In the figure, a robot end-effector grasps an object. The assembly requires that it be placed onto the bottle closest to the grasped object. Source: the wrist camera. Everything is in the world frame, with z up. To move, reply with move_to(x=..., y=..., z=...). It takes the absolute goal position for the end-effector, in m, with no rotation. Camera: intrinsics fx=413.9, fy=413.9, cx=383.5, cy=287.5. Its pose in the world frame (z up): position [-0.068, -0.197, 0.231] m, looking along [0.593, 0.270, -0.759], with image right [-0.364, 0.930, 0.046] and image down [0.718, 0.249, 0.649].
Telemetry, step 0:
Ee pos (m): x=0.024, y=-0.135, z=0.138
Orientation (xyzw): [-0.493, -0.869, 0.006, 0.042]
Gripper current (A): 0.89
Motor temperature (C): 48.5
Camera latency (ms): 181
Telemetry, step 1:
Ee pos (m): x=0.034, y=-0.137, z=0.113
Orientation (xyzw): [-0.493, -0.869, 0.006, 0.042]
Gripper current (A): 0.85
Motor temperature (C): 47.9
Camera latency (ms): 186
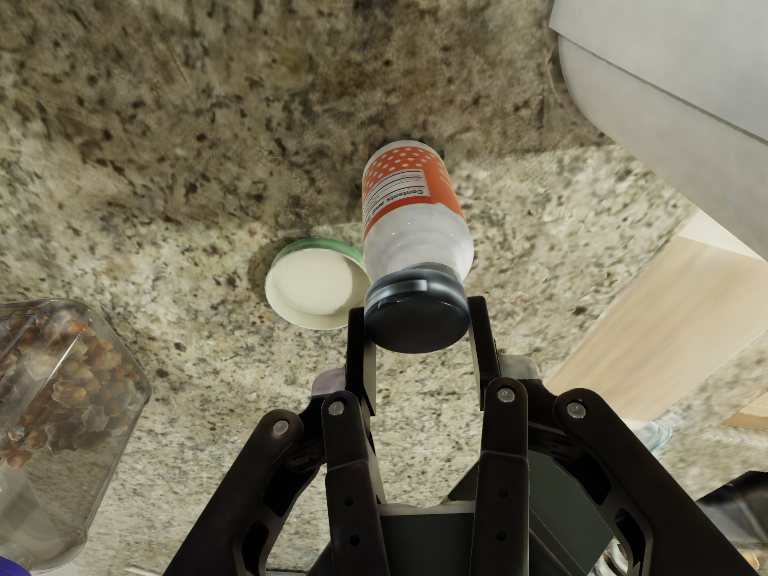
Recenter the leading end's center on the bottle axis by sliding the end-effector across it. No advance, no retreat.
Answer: move_to(x=0.034, y=-0.132, z=0.113)
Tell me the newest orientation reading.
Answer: [-0.493, -0.869, 0.006, 0.042]
